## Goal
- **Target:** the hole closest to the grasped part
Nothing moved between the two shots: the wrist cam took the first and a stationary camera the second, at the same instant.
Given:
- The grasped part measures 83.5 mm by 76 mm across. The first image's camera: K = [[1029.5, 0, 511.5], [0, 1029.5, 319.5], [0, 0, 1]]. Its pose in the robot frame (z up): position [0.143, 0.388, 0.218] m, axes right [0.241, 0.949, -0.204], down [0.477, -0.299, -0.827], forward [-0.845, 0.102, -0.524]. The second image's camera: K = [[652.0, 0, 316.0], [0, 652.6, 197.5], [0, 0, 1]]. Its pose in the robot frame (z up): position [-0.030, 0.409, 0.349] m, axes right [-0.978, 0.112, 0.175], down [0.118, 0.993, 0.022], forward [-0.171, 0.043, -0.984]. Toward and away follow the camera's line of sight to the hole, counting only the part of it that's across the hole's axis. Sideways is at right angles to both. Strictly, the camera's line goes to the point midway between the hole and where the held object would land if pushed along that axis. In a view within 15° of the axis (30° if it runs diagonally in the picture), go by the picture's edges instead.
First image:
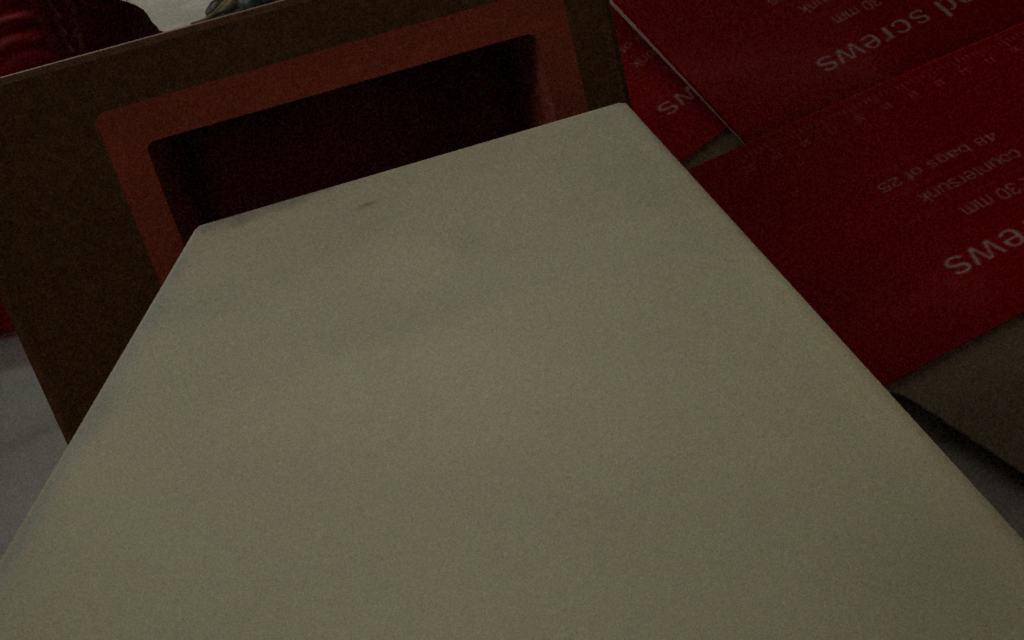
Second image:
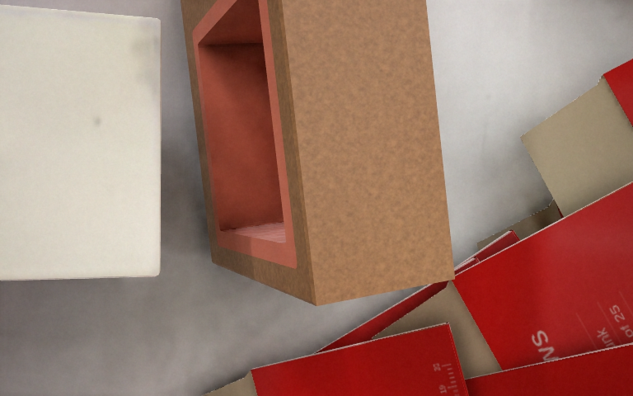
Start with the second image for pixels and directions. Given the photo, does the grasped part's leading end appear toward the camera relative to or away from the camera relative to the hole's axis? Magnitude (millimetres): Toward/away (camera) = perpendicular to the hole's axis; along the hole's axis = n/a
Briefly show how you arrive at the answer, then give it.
The second image: leading end at [152, 158], hole at [234, 127]
The first image: leading end at [477, 373], hole at [406, 289]
Let g be the gap along the axis, d the offset away from the second image's camera, and s the offset downward in the second image
s ≈ 8.1 mm
In the second image it looks 29.6 mm out along the axis: 0.97 g + 0.26 d = 29.6
In the first image it looks 18.9 mm out along the axis: 0.29 g + 0.95 d + 0.11 s = 18.9
Solving: g = 27.7 mm, d = 10.5 mm
Final answer: Away, 10.5 mm
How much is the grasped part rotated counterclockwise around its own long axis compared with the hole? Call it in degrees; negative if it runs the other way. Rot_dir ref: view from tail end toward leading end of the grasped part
1
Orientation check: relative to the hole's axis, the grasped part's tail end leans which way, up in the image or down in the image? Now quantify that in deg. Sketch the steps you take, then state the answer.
Leading end at [152, 158]
30 mm back along its center line: [62, 155]
If it were straight, that would be at [62, 166]
The difference has a component of 11.0 px up in the image
At about 2.98 px/mm, that's 11.0 / 2.98 = 3.7 mm
Its tail end leans asin(3.7 / 30) = 7° that way, so its leading end points down in the image
Final answer: Up, 7°
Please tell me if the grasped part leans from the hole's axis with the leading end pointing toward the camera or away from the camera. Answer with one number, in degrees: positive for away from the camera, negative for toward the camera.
-5
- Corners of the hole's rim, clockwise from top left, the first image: [144, 143], [535, 31], [626, 412], [290, 522]
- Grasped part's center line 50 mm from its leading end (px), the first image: [498, 533]
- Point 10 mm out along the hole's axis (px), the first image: [411, 303]
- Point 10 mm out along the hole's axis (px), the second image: [206, 129]
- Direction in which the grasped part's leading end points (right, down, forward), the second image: [0.95, 0.01, 0.30]
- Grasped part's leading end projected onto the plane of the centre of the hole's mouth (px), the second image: [229, 150]
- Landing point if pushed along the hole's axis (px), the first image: [455, 327]
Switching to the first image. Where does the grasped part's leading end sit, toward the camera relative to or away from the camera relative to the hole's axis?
Away
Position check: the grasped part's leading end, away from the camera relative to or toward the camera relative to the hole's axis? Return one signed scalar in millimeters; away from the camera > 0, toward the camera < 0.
11.7
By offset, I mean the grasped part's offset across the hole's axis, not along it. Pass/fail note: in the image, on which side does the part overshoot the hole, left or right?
Right
